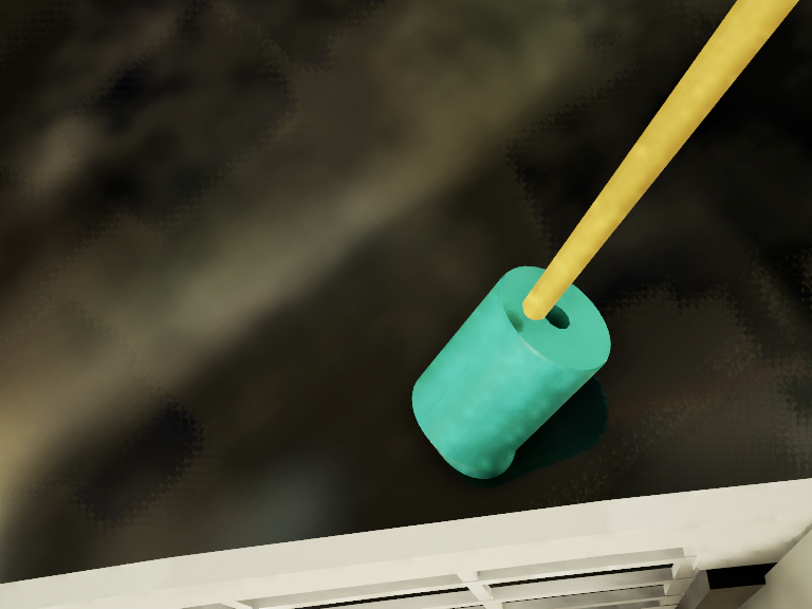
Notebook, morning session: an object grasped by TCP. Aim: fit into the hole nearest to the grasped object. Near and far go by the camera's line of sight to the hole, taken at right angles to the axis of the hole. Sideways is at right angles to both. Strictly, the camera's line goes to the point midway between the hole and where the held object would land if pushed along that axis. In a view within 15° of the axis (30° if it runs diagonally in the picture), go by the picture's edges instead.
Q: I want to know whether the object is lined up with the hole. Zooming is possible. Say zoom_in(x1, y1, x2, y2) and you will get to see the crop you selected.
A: zoom_in(420, 150, 680, 410)
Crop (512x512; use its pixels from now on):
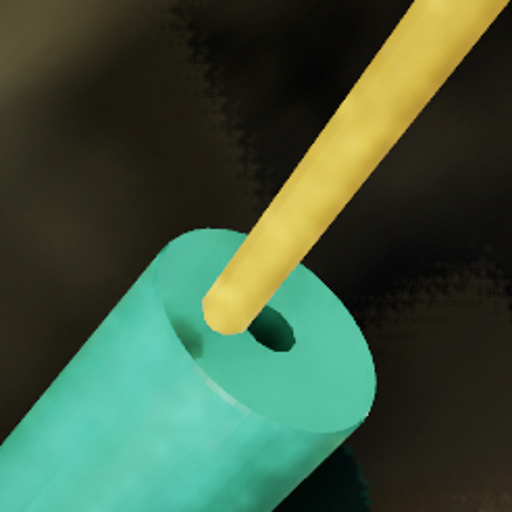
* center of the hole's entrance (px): (268, 327)
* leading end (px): (221, 318)
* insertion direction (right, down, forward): [-0.46, 0.62, 0.64]
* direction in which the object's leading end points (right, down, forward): [-0.34, 0.58, 0.74]
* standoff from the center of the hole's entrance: 4 mm
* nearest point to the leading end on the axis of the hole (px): (291, 302)
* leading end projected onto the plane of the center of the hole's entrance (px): (198, 343)
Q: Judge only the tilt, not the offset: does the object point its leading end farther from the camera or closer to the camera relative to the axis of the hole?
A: farther
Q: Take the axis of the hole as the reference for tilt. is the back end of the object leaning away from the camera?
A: no
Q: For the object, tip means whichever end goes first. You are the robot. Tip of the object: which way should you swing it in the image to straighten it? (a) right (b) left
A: b
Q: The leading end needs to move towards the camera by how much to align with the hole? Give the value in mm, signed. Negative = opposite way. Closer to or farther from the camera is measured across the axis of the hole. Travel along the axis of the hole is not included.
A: -9
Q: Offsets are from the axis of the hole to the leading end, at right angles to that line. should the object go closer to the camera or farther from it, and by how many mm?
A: farther from the camera, 9 mm
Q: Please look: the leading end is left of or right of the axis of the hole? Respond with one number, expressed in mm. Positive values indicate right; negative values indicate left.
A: -4
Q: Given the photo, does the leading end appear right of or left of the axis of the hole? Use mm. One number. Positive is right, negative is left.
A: -4
